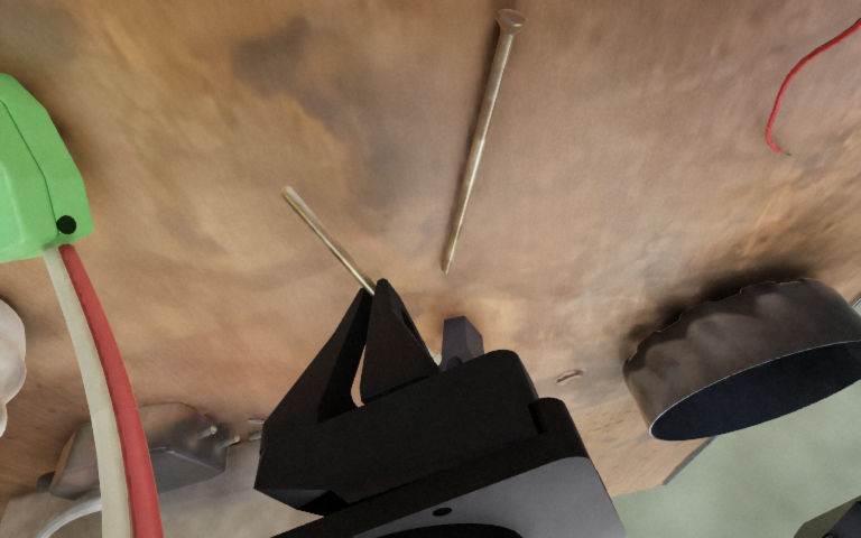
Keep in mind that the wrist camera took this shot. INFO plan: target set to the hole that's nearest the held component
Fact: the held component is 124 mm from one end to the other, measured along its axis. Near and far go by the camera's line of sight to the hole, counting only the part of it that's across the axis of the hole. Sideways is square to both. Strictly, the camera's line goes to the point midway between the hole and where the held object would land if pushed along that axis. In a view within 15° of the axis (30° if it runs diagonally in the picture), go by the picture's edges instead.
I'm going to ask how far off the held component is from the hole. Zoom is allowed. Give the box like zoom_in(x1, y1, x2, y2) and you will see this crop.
zoom_in(390, 290, 510, 410)
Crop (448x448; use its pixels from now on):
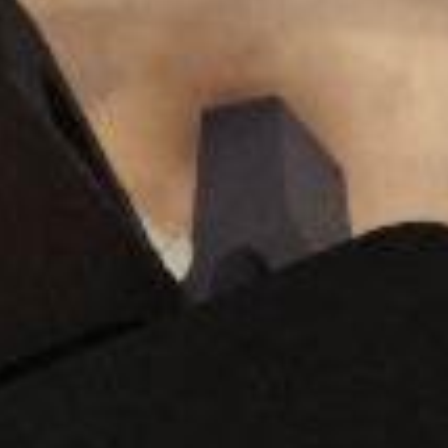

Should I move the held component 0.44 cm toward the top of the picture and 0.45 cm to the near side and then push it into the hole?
No. Swing the held component's rear end 5° toward the bottom of the picture, pivoting on its leading end. Then make that move, and push it straight in.
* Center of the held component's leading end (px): (166, 259)
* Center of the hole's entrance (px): (239, 280)
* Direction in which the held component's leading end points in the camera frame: [0.38, 0.57, 0.73]
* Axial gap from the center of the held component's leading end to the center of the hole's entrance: 1.05 cm
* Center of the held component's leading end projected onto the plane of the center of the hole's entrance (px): (198, 286)
